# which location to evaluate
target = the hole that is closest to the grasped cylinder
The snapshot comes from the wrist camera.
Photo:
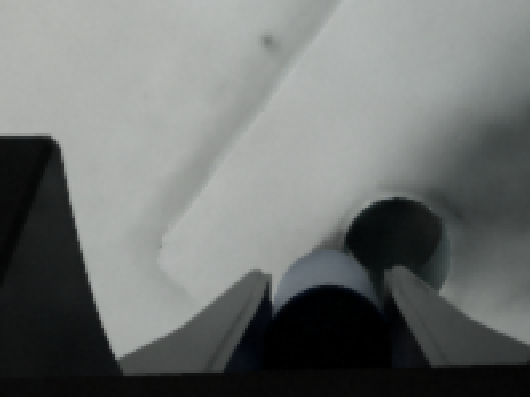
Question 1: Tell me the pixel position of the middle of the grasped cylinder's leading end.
(324, 307)
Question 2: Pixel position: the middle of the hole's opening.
(396, 255)
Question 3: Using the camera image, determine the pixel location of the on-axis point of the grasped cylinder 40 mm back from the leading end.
(327, 351)
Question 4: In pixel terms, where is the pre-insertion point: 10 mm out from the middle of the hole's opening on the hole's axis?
(399, 283)
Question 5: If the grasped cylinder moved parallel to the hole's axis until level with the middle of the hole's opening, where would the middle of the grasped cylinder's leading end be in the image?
(325, 289)
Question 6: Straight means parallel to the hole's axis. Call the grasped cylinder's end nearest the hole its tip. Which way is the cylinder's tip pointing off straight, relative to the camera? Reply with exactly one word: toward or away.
away
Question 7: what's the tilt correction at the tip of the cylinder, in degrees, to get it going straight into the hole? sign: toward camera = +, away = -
+17°
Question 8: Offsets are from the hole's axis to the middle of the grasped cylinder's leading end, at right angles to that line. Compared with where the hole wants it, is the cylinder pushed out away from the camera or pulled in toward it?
Pushed out
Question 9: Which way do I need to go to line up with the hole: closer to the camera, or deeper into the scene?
Closer to the camera.
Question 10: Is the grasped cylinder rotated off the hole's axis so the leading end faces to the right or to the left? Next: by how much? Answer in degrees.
left, 2 degrees
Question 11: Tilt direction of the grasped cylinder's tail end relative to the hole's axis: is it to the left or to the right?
right
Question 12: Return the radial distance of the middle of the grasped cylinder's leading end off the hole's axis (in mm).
12.3 mm
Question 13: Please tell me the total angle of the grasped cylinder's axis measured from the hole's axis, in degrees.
17 degrees
